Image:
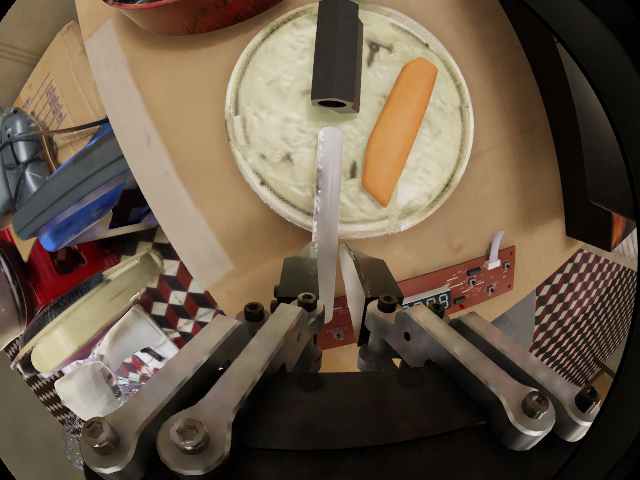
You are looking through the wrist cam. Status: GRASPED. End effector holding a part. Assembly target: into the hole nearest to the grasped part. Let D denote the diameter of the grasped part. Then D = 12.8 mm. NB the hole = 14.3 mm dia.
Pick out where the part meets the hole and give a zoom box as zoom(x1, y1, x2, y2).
zoom(280, 70, 420, 210)
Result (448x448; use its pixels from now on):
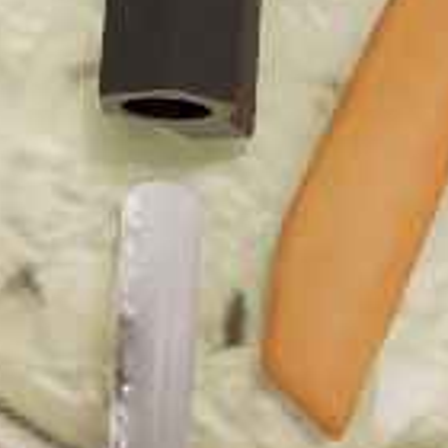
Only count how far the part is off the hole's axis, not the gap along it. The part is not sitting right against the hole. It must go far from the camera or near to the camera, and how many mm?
Near to the camera, by 5.8 mm.
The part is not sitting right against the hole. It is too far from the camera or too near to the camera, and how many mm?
Too far from the camera, by 5.8 mm.
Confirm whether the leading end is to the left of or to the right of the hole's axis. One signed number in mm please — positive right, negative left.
0.6
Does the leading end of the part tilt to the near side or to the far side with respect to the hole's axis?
far side
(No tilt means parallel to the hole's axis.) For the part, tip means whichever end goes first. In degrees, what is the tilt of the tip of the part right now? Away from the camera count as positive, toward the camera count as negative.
+11°
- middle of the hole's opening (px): (166, 109)
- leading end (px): (164, 192)
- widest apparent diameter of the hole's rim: 92 px
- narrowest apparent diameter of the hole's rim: 22 px
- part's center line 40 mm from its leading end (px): (150, 434)
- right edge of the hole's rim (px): (212, 112)
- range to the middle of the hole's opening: 13.9 cm
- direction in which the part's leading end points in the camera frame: [0.06, -1.00, -0.06]
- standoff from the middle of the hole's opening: 12.7 mm
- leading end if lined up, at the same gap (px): (160, 186)
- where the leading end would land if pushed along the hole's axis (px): (169, 117)
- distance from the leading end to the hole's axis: 5.8 mm
